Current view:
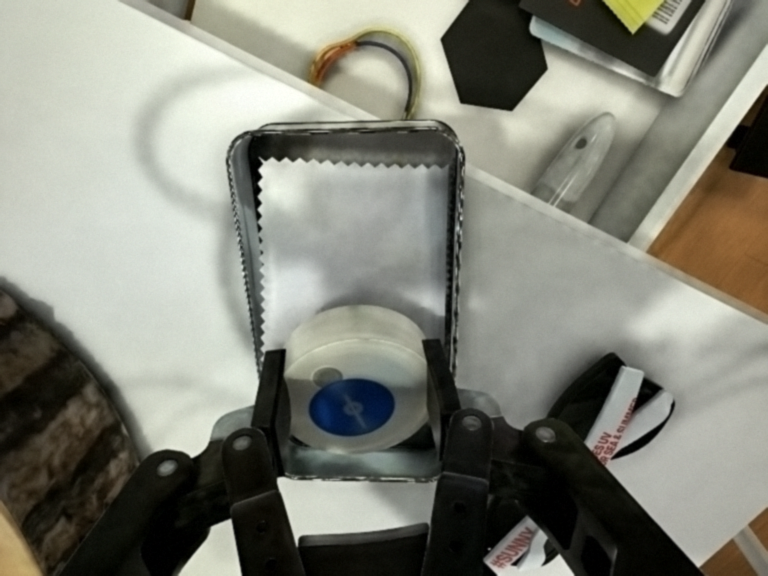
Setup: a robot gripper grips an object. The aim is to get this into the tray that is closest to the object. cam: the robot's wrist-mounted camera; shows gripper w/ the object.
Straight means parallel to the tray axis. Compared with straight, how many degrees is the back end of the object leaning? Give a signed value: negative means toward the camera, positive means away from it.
+7°
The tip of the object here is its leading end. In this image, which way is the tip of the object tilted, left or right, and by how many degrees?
Left, 11 degrees
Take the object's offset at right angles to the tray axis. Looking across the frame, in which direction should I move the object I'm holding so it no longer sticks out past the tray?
To the left.
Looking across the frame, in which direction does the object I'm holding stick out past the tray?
To the right.
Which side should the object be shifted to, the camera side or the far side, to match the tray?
The camera side, 8.4 mm.
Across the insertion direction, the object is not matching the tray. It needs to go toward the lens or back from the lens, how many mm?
Toward the lens, 8.4 mm.
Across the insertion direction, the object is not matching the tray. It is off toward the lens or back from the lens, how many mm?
Back from the lens, 8.4 mm.
